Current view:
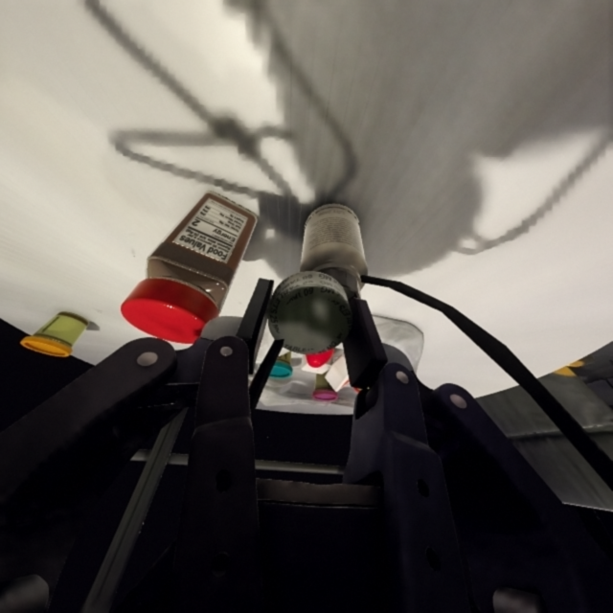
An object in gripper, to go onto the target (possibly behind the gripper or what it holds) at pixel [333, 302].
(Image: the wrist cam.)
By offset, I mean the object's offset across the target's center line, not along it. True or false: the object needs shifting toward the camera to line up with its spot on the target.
False
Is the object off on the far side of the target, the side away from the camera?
No
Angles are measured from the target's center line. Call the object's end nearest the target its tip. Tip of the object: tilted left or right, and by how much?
Left by 6°
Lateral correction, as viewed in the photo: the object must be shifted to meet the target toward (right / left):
Right
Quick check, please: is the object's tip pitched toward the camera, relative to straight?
No
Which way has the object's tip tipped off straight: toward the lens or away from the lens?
Away from the lens, by 21°.
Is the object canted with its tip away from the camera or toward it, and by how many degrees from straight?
Tip away from the camera, 21°
